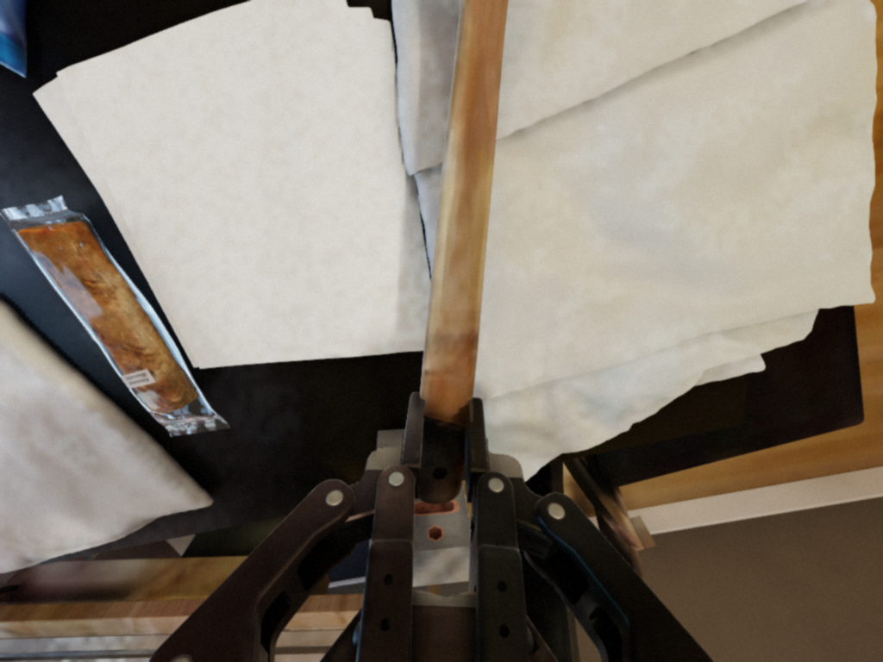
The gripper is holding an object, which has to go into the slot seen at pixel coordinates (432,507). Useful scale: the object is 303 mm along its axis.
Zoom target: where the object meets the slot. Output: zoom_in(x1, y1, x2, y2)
zoom_in(300, 320, 580, 600)
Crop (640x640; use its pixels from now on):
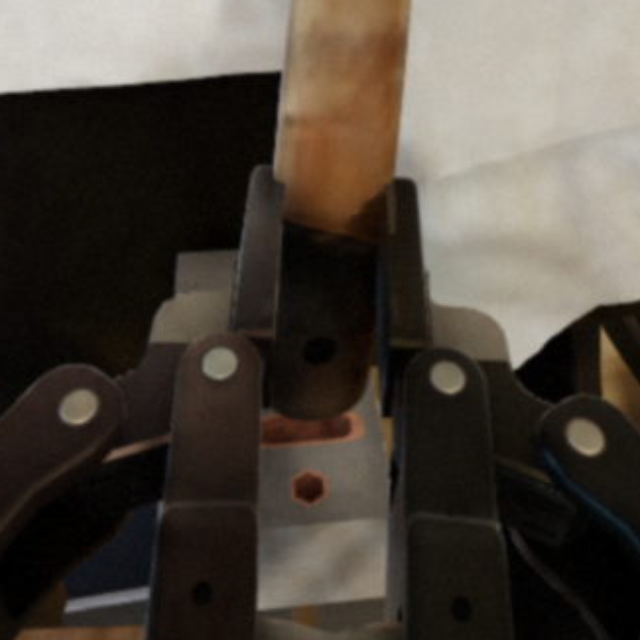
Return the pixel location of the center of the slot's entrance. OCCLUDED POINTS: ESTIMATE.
(303, 427)
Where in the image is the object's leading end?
(312, 408)
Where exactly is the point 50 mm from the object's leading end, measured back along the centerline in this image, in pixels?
(327, 224)
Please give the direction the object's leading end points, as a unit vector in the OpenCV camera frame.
[-0.07, 0.91, 0.41]
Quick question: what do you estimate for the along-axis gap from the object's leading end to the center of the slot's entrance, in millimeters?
24.2 mm
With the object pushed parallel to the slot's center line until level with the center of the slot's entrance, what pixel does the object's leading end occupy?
(311, 479)
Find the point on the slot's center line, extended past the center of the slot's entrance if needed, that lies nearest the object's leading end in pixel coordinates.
(303, 358)
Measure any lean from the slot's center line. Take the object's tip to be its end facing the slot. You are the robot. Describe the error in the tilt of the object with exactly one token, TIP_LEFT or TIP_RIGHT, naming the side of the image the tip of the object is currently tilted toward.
TIP_LEFT
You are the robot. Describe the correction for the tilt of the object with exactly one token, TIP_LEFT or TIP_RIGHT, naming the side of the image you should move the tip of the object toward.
TIP_RIGHT
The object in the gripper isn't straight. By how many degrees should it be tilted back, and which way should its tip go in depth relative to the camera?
2°, tip away from the camera
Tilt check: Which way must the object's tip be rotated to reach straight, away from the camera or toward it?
The tip must be rotated 2° away from the camera.
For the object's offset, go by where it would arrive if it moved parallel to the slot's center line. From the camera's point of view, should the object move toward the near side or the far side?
Toward the far side.
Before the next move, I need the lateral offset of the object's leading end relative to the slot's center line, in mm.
13.7 mm
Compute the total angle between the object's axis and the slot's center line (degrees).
4°
